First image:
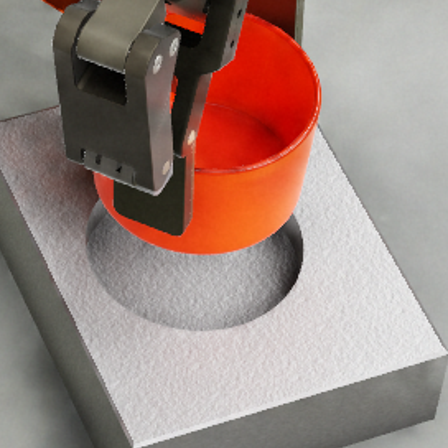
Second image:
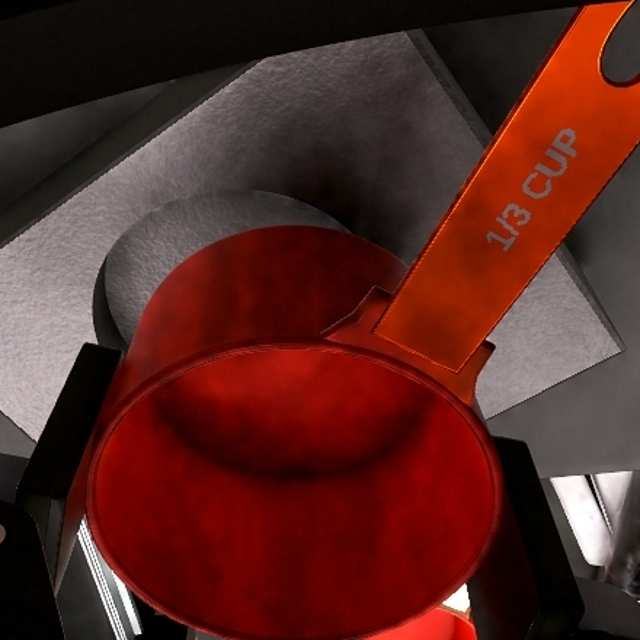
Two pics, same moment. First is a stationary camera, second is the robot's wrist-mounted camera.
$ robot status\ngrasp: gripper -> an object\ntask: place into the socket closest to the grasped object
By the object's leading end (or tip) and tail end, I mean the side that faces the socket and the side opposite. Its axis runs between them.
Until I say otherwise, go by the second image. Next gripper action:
Move the object 11 mm left and 4 mm away from the camera. Then push it straight in.
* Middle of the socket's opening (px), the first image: (194, 243)
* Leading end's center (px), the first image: (197, 178)
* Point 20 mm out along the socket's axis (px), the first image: (200, 200)
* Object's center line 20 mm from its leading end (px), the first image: (202, 132)
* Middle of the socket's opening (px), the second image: (241, 324)
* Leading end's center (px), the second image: (292, 357)
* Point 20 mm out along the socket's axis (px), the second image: (233, 383)
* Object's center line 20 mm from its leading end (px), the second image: (292, 426)
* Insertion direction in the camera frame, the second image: [0.03, -0.46, 0.89]
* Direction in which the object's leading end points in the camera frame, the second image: [0.01, -0.46, 0.89]
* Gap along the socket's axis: 16 mm
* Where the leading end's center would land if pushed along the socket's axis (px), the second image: (293, 312)
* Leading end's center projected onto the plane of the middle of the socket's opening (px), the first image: (193, 212)
